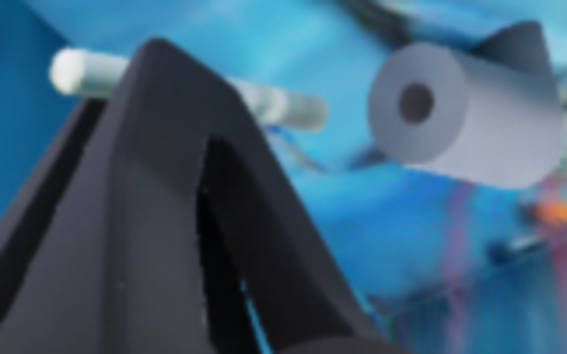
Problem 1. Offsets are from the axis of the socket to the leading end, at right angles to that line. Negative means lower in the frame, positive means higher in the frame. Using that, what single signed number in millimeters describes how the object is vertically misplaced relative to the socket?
-5 mm

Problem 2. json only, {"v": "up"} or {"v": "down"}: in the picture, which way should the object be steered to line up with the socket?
{"v": "up"}

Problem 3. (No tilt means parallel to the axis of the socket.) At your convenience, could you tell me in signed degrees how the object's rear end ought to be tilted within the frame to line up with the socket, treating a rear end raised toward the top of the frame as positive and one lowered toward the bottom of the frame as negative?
+3°

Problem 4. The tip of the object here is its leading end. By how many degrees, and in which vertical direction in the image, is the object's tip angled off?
3° up

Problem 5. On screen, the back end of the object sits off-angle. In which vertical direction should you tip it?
Up

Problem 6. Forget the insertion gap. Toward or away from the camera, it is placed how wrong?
Too much toward the camera

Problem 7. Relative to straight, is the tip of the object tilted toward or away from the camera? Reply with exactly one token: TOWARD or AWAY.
AWAY
